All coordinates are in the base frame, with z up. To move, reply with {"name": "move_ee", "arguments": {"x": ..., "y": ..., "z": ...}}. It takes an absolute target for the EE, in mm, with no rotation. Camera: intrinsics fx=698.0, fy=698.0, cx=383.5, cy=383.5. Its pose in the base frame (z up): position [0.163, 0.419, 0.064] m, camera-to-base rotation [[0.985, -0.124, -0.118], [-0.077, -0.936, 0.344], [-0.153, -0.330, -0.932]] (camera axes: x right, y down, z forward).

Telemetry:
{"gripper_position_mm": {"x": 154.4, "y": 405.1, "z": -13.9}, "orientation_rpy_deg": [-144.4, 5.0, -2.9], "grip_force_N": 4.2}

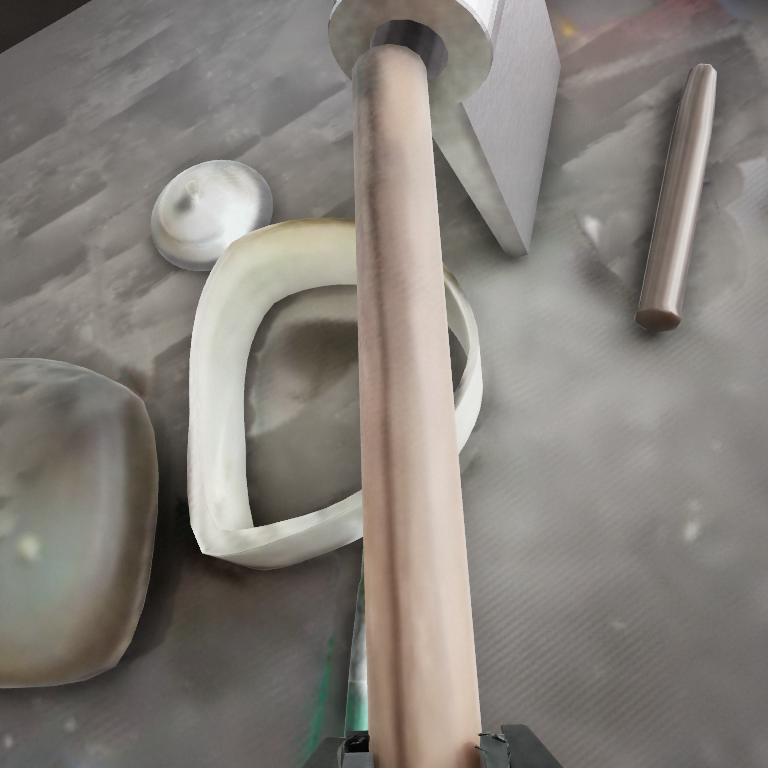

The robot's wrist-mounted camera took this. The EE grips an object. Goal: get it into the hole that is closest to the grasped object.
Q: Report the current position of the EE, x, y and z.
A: {"x": 154.4, "y": 405.1, "z": -13.9}
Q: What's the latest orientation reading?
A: [-144.4, 5.0, -2.9]
